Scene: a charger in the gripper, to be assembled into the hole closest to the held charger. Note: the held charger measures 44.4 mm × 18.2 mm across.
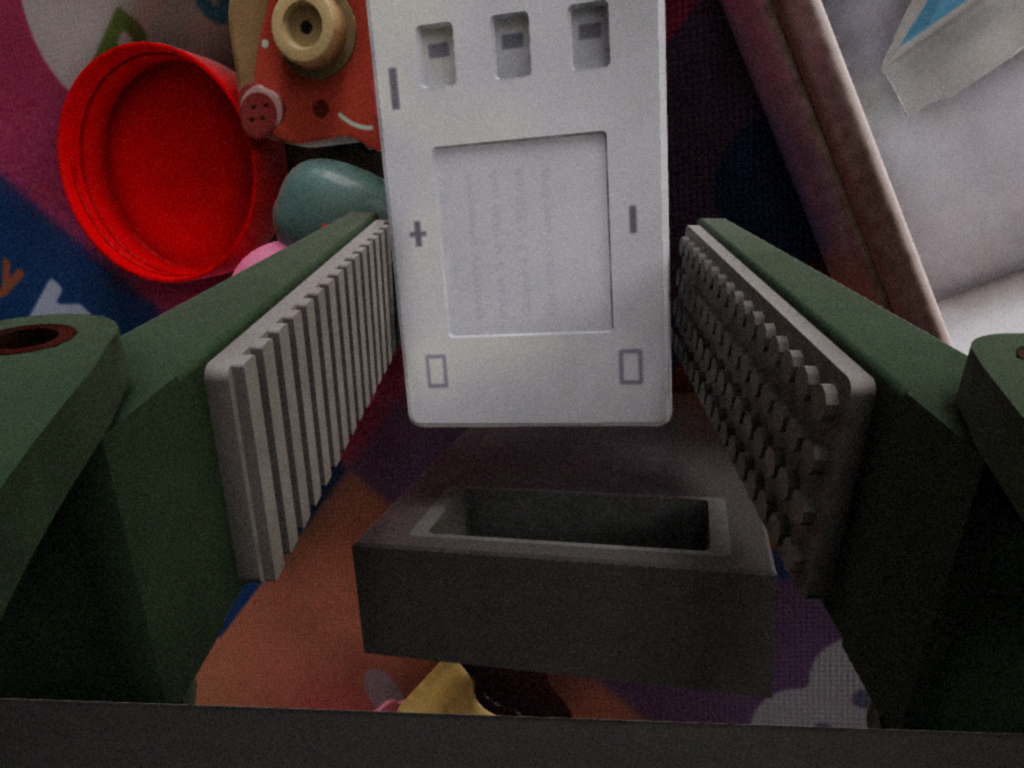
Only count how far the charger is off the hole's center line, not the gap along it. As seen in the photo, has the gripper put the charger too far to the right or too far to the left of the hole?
It has put it too far to the left.
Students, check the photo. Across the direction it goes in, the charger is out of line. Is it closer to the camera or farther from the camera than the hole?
Farther
